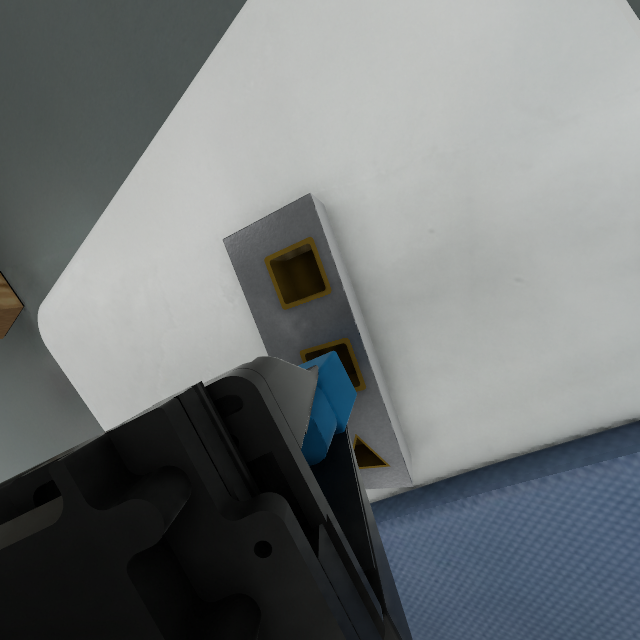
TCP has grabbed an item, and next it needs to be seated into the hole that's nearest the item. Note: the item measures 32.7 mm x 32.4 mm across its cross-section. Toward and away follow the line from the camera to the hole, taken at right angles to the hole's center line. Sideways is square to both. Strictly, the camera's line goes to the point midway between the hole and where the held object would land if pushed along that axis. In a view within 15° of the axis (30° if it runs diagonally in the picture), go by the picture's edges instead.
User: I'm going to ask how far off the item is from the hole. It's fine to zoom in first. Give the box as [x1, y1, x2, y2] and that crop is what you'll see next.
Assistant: [270, 310, 390, 430]
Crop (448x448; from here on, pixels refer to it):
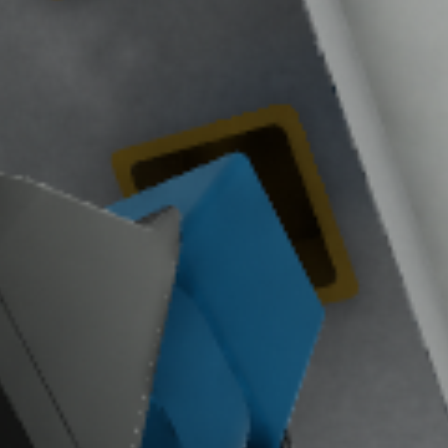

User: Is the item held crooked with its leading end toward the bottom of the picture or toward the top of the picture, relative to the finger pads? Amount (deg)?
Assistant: 0°

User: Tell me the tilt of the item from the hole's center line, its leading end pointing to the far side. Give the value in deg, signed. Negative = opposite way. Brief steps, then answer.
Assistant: If it were straight, the item would be seen about 30° from end-on
It's seen about 29° from end-on
Its tail end leans 30 - 29 = 1° to the near side, so its leading end points to the far side
Answer: 1

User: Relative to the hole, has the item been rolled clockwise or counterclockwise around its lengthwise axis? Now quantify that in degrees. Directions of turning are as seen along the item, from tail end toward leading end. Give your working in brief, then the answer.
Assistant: Across its leading end, its midline runs from (162, 182) to (246, 347)
Matched to the hole, that would run from (173, 178) to (236, 350)
So it's rolled about 7° counterclockwise
Answer: 7° counterclockwise

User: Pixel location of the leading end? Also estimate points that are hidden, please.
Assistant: (204, 265)

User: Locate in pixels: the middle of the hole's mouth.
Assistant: (231, 222)

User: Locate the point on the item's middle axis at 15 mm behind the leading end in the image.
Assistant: (179, 305)

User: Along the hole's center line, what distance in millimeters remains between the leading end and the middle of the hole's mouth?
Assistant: 23.5 mm

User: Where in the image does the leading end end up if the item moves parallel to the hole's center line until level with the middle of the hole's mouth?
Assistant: (236, 213)
